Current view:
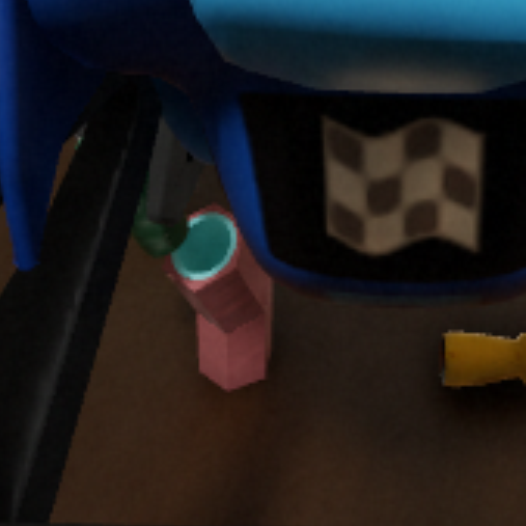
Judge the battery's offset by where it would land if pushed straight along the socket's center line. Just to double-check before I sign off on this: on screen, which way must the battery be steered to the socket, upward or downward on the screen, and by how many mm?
Upward, 6.3 mm
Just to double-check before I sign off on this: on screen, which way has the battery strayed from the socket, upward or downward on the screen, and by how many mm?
Downward, 6.3 mm
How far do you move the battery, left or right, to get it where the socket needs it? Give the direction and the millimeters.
3.1 mm right
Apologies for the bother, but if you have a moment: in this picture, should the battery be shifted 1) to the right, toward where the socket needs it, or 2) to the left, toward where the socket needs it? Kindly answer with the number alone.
1
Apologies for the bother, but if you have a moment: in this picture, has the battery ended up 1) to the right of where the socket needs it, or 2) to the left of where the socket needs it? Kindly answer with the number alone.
2
